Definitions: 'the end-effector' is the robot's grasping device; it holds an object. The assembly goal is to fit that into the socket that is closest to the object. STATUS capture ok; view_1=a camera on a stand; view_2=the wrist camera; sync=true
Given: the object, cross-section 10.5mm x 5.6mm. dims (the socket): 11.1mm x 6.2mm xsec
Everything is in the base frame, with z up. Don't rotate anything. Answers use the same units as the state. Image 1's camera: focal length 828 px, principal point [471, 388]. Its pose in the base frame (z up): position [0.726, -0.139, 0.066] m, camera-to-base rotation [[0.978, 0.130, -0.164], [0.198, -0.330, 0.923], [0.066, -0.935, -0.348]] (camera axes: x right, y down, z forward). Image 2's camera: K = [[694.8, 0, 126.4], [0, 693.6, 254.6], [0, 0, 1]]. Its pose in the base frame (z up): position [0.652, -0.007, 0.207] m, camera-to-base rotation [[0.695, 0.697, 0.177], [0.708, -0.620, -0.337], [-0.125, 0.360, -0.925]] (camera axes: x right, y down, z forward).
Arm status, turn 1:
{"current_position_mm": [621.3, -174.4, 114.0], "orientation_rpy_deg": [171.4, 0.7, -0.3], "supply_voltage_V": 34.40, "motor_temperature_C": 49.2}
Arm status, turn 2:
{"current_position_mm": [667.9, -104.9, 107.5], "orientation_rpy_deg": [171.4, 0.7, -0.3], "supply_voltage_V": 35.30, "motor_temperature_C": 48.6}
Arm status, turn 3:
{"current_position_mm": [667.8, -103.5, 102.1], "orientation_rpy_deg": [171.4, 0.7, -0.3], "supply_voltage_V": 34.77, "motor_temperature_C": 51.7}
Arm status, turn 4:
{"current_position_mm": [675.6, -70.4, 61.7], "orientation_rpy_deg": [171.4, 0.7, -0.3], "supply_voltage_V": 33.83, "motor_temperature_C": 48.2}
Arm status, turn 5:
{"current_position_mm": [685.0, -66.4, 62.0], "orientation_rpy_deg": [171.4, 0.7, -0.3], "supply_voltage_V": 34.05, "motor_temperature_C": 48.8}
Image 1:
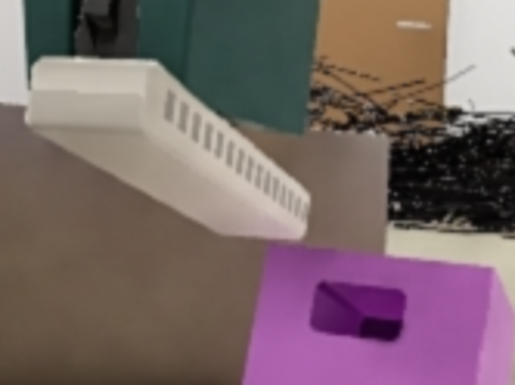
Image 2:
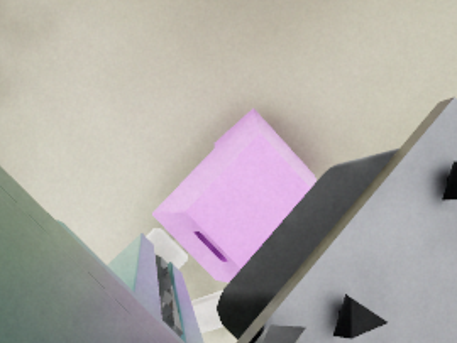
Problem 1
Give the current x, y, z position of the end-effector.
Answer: [685.0, -66.4, 62.0]
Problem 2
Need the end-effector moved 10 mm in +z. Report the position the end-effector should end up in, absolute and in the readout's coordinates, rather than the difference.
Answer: [685.0, -66.4, 72.0]
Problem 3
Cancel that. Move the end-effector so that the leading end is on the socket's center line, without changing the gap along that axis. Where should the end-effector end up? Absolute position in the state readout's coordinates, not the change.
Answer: [694.8, -70.1, 54.9]
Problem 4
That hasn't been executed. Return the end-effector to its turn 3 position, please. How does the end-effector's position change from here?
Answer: [-17.2, -37.1, 40.1]
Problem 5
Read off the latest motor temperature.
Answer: 48.8 C
